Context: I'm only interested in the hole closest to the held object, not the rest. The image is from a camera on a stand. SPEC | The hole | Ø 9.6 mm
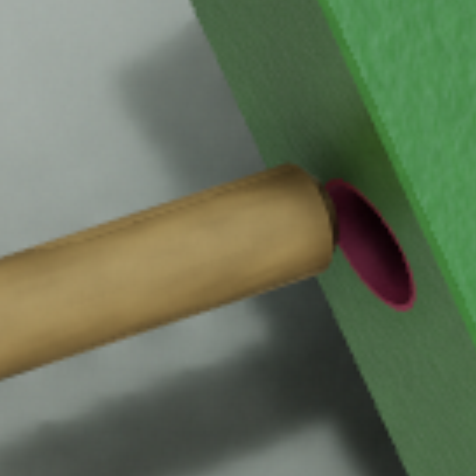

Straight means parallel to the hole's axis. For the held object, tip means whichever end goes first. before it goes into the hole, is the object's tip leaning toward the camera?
no
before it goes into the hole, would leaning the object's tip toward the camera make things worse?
no
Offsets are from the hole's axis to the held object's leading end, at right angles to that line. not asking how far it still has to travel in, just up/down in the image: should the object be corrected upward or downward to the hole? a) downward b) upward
a
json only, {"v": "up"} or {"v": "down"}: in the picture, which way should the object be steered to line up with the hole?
{"v": "down"}
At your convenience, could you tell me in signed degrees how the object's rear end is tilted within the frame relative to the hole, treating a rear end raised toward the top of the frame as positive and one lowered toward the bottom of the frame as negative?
+12°
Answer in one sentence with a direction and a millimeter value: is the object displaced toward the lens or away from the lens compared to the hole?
It is displaced 1.2 mm away from the lens.
